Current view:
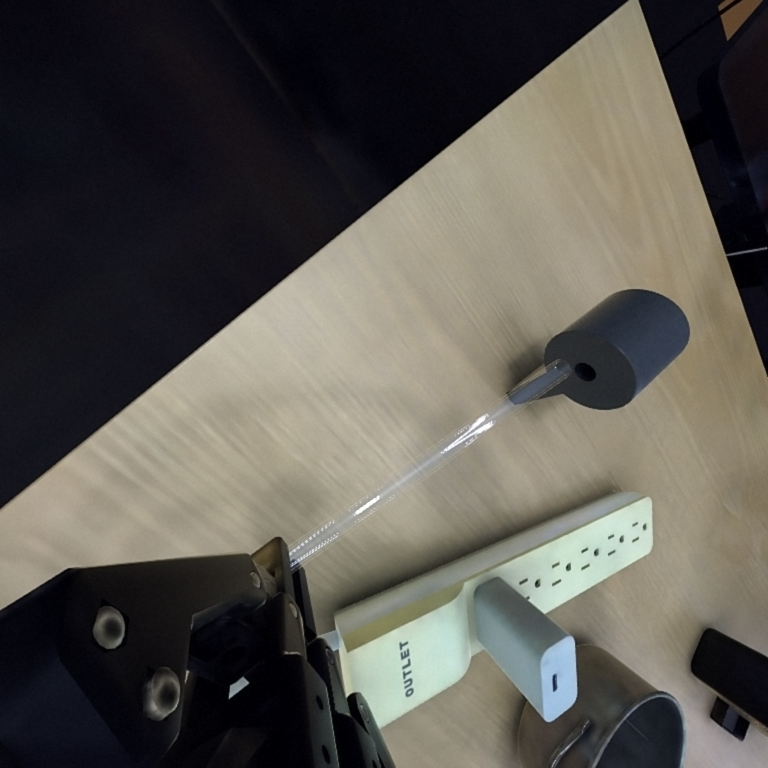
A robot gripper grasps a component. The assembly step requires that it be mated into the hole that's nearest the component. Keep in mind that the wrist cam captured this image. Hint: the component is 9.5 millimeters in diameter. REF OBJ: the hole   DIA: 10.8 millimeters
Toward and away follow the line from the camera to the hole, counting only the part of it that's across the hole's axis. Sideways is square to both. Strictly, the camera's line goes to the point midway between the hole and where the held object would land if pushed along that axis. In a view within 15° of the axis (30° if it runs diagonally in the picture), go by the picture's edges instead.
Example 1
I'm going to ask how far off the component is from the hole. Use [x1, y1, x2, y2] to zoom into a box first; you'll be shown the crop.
[510, 310, 620, 420]
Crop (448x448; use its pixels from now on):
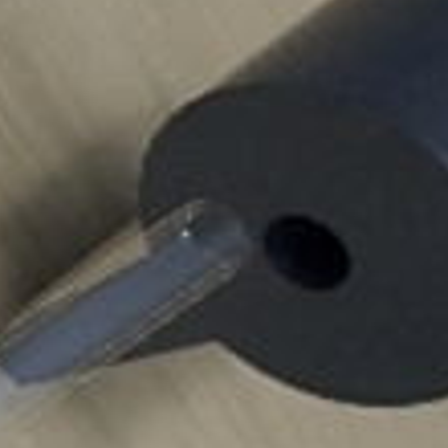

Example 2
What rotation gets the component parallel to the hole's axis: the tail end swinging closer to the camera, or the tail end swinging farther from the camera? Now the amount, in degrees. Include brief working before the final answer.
If it were straight, the component would be seen about 47° from end-on
It's seen about 54° from end-on
Its tail end leans 54 - 47 = 7° farther from the camera, so its leading end points closer to the camera
Answer: Closer, 7°
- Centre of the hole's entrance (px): (305, 253)
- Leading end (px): (216, 233)
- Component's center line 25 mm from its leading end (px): (61, 343)
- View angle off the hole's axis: 46°
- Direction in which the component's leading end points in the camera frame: [0.83, -0.52, 0.20]
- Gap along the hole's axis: 10.3 mm
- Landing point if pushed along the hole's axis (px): (268, 191)
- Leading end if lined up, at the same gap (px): (253, 296)
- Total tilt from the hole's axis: 7°
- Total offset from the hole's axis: 8.9 mm
